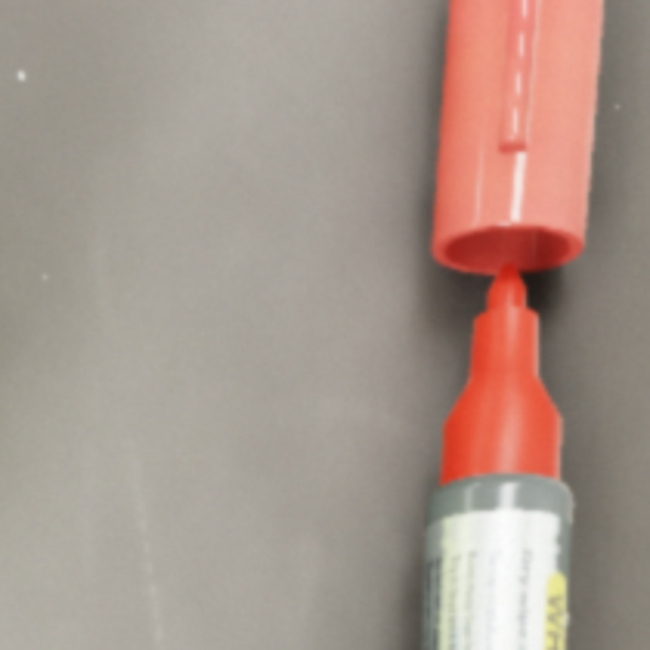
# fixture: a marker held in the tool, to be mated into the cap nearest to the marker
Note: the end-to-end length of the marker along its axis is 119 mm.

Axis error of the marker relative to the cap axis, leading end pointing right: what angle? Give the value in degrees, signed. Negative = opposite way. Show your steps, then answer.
Leading end at (508, 264)
30 mm back along its center line: (497, 525)
If it were straight, that would be at (487, 531)
The difference has a component of 9.5 px right
At about 8.11 px/mm, that's 9.5 / 8.11 = 1.2 mm
Its tail end leans asin(1.2 / 30) = 2° that way, so its leading end points left
So: -2

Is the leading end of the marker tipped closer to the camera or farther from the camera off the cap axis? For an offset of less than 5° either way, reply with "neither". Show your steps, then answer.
If it were straight, the marker would be seen about 74° from end-on
It's seen about 66° from end-on
Its tail end leans 74 - 66 = 8° closer to the camera, so its leading end points farther from the camera
So: Farther

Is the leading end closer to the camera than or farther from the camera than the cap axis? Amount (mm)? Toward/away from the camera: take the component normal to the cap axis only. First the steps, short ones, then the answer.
Leading end at (508, 264), cap at (506, 251)
Gap along the axis ≈ 1.5 mm
Pushed straight in, it lands at (509, 250)
Its miss has a component of 1.3 px closer to the camera
Scale that way ≈ 2.81 px/mm
Offset = 1.3 / 2.81 = 0.5 mm
So: Closer, 0.5 mm

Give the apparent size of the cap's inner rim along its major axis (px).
128 px

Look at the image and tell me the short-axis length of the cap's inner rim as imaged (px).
42 px

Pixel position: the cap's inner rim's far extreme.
(505, 271)

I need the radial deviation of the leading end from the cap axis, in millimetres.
0.6 mm
